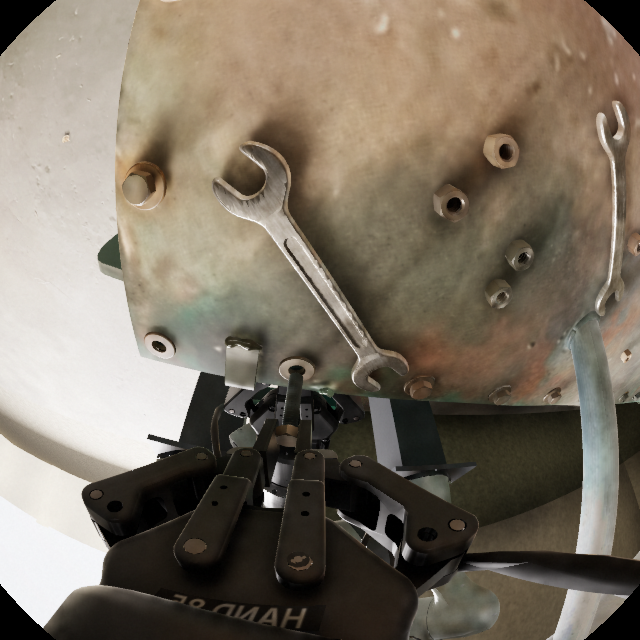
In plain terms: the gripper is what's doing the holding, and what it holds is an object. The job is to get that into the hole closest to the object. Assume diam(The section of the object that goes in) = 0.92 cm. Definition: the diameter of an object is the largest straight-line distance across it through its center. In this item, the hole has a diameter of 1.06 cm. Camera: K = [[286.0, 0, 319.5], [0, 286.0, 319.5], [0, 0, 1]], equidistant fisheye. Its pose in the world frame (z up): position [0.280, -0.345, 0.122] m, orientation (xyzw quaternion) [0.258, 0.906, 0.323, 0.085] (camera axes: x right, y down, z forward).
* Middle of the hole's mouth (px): (296, 370)
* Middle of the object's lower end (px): (296, 376)
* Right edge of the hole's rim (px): (305, 371)
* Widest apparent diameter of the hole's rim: 17 px
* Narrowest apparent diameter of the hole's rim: 11 px
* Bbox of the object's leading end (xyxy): [289, 371, 303, 380]
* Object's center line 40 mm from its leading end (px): (289, 431)
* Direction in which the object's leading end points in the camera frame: [0.05, -0.62, 0.78]
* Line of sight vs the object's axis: 50°
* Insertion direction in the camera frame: [-0.01, -0.63, 0.78]
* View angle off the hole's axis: 49°
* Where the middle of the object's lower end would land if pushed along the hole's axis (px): (296, 372)
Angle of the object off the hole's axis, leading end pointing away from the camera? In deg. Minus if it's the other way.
0
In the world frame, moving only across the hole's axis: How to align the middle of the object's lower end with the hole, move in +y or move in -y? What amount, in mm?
-y, 1.2 mm
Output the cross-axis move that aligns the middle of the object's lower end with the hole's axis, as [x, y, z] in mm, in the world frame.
[-1.0, -1.2, 0.0]
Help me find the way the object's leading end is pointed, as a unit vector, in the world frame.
[-0.05, 0.04, -1.00]
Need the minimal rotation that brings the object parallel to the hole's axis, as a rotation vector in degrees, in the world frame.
[-2, -3, 0]
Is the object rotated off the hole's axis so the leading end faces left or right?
Right
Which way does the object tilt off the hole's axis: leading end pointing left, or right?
Right
